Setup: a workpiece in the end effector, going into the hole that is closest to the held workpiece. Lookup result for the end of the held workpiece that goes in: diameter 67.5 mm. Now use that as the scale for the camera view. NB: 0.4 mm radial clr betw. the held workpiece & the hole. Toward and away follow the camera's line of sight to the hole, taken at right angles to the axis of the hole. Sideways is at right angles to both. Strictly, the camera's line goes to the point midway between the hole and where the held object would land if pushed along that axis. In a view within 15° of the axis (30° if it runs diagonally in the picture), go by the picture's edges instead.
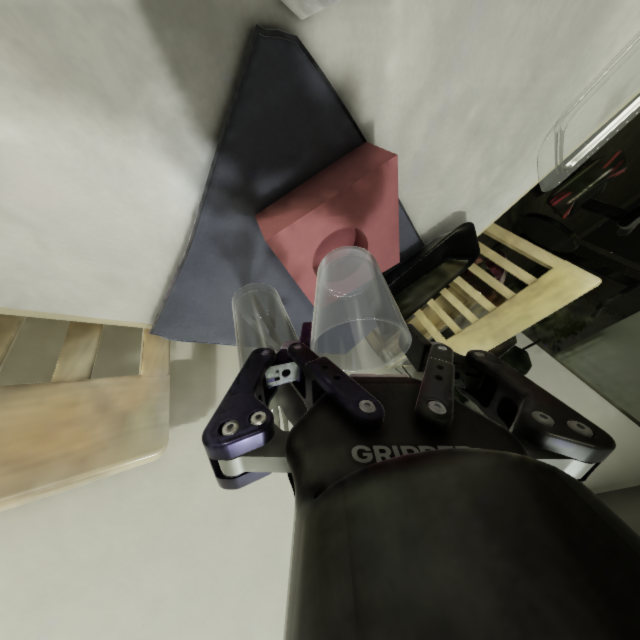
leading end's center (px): (346, 272)
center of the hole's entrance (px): (340, 257)
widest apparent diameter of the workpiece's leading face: 59 px
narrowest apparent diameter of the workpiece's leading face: 48 px
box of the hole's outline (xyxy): [312, 227, 368, 282]
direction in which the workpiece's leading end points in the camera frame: [-0.01, -0.76, 0.64]
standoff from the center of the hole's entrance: 19.2 mm
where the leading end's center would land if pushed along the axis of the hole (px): (339, 262)
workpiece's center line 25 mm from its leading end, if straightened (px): (358, 287)
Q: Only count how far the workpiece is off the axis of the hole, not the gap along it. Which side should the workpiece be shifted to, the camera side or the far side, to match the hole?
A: The camera side, 3.7 mm.
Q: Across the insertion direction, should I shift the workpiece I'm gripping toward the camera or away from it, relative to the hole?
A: I should shift it toward the camera.
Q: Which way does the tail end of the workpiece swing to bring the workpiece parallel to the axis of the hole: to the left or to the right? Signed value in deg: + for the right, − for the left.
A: +16
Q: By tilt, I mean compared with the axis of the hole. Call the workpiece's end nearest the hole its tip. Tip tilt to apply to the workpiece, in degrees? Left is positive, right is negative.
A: +16°
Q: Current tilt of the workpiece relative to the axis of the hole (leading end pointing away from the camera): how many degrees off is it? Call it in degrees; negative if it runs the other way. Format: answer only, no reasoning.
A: +15
